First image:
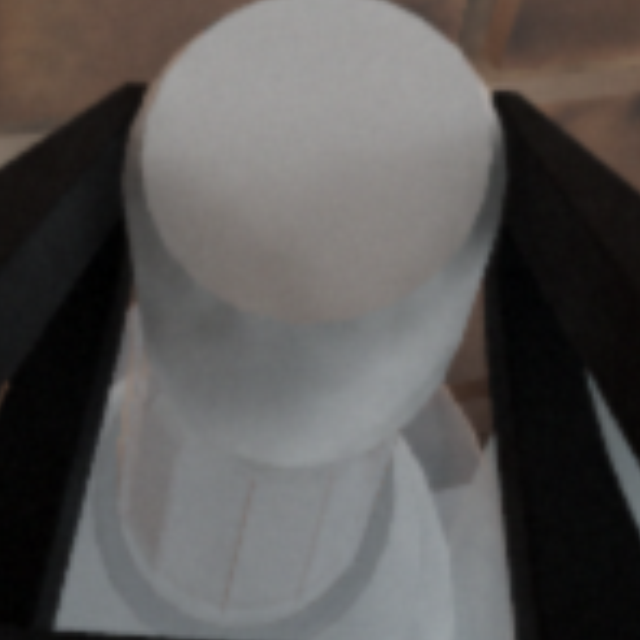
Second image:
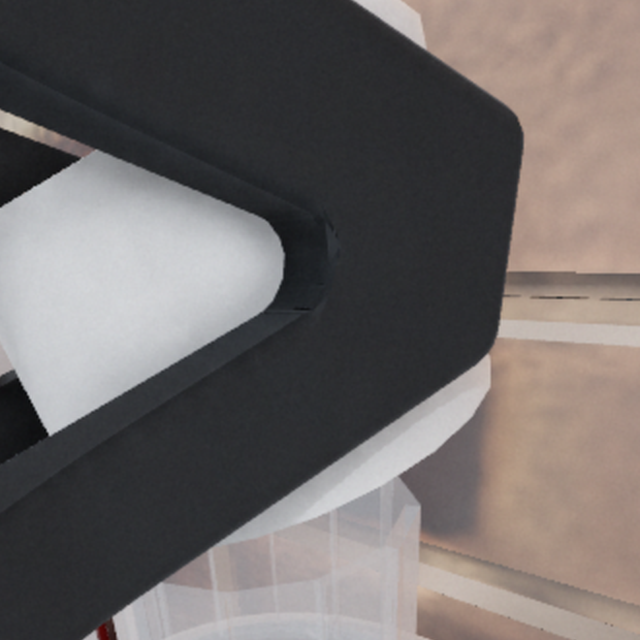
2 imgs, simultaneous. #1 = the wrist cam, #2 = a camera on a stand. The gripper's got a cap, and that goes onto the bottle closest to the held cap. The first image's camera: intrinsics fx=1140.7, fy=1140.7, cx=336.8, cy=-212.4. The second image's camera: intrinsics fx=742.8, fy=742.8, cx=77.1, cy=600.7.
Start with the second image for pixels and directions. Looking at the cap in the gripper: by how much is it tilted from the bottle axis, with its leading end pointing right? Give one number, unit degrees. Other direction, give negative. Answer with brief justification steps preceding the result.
Leading end at [272, 438]
20 mm back along its center line: [192, 232]
If it were straight, that would be at [254, 209]
The difference has a component of 65.2 px left
At about 12.41 px/mm, that's 65.2 / 12.41 = 5.3 mm
Its tail end leans asin(5.3 / 20) = 15° that way, so its leading end points right
Final answer: 15
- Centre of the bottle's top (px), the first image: [276, 338]
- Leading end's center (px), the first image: [305, 275]
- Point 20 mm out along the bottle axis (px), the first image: [304, 218]
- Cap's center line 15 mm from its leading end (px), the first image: [311, 212]
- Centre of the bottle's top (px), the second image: [247, 512]
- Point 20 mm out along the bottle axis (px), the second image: [228, 315]
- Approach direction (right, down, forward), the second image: [0.21, 0.83, 0.52]
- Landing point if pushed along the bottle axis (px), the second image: [277, 512]
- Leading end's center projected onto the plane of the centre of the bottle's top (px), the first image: [294, 321]
